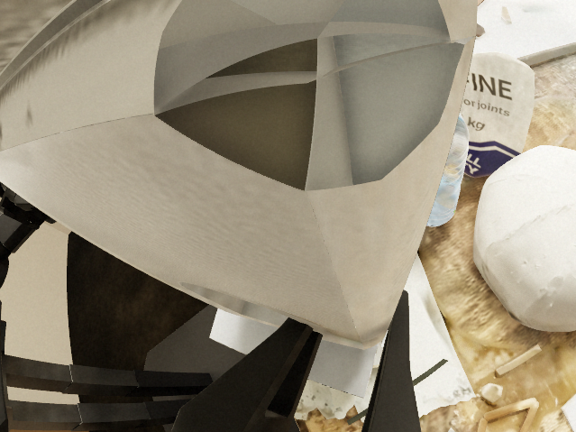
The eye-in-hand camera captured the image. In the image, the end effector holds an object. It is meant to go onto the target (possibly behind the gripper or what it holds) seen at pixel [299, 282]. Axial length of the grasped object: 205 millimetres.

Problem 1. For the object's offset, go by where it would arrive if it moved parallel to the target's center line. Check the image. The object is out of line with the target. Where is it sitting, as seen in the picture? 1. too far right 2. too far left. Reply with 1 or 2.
1
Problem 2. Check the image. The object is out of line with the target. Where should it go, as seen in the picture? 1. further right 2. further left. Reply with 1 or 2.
2
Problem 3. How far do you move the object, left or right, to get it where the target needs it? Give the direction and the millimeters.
19 mm left
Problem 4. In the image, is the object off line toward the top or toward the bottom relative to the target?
Toward the top
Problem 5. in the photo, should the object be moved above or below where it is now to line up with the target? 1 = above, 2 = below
2
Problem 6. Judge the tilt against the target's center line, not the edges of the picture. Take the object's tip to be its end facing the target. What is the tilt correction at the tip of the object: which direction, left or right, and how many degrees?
Right, 8°
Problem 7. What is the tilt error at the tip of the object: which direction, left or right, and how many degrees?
Left, 8°
